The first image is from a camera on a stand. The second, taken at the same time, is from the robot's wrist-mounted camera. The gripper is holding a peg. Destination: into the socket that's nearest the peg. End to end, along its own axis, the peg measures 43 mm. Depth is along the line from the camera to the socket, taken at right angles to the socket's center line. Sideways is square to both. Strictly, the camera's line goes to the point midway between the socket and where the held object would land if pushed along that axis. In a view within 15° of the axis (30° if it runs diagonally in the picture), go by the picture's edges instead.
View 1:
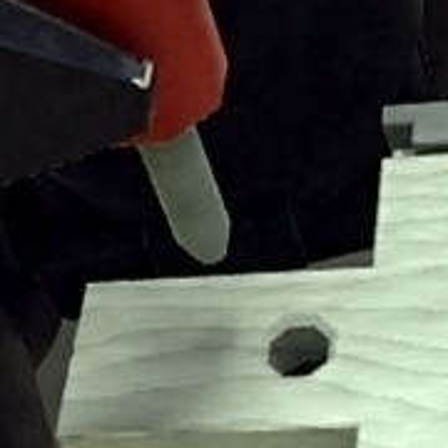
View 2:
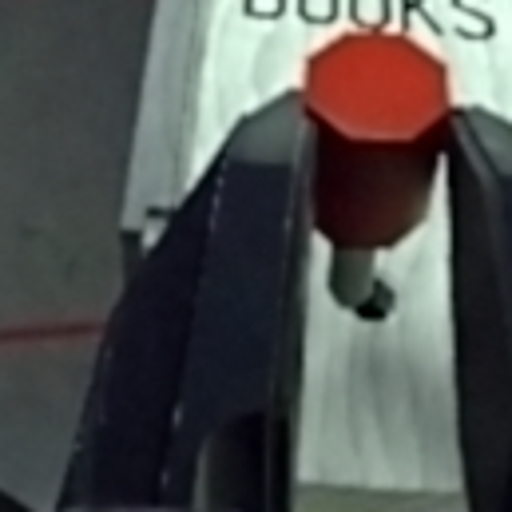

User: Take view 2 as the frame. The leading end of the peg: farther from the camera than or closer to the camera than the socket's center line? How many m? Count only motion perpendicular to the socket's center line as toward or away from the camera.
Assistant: 0.0085 m closer
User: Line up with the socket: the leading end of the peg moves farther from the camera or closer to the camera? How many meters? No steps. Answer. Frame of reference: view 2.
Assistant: 0.0085 m farther
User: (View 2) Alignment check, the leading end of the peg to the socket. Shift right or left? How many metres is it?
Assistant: 0.0032 m right
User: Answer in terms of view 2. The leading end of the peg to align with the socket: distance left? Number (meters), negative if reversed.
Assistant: -0.0032
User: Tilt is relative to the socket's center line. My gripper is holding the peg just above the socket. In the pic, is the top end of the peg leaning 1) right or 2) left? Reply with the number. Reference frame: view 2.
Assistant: 2
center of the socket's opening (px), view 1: [296, 346]
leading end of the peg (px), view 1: [212, 254]
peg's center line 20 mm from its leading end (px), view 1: [158, 116]
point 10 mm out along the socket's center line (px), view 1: [274, 292]
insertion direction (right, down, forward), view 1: [0.12, 0.51, 0.85]
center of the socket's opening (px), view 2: [372, 295]
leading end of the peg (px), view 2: [346, 300]
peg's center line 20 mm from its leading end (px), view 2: [359, 211]
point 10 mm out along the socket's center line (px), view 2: [384, 257]
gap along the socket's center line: 0.0107 m
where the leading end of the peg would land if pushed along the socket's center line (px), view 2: [335, 340]
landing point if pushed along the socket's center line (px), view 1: [238, 313]
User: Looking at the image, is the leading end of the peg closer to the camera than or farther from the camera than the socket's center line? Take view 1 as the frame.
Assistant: farther
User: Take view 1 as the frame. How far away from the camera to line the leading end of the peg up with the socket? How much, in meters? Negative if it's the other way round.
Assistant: -0.0079
